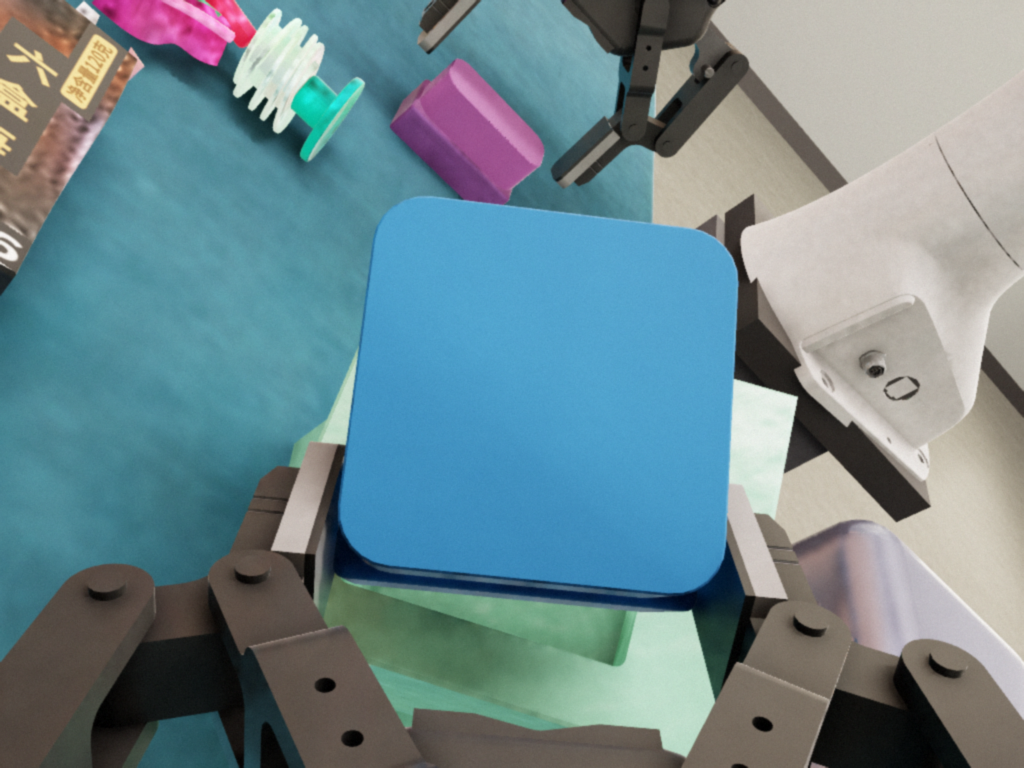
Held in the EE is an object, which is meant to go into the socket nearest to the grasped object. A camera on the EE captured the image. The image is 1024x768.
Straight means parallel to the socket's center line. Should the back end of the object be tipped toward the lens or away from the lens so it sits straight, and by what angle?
Away from the lens, 14.7°
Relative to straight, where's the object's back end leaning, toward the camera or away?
It's leaning toward the camera.
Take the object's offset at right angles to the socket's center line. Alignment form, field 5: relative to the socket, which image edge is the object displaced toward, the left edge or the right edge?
Left edge
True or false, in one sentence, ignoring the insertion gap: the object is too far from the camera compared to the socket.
True, it is too far from the camera.
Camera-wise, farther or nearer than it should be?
Farther
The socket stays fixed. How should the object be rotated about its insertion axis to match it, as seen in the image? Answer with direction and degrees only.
clockwise 12.3 degrees
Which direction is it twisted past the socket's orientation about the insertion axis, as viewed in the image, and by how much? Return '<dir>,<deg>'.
counterclockwise,12.3
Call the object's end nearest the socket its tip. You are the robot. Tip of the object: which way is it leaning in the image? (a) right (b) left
b
